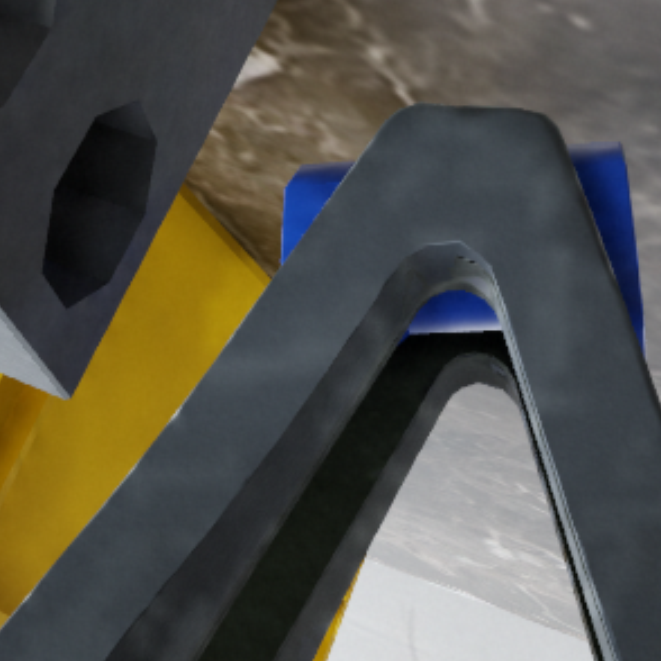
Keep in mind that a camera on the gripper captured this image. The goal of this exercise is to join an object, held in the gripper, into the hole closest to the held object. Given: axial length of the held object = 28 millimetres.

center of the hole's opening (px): [102, 203]
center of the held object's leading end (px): [303, 268]
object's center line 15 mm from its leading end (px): [475, 259]
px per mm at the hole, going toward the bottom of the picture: 11.3
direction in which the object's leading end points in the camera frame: [-0.96, 0.10, 0.25]
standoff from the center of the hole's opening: 18.0 mm
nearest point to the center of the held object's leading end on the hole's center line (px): [285, 267]

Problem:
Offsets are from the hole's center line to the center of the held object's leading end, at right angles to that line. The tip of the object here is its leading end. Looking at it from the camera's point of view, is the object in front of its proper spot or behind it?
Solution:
behind

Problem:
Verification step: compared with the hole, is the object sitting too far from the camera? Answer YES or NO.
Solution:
YES

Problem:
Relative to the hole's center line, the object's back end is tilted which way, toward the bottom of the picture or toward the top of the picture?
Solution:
up

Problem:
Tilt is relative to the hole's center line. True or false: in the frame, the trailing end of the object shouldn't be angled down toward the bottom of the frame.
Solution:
False

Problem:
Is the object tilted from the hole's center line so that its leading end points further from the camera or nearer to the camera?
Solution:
nearer
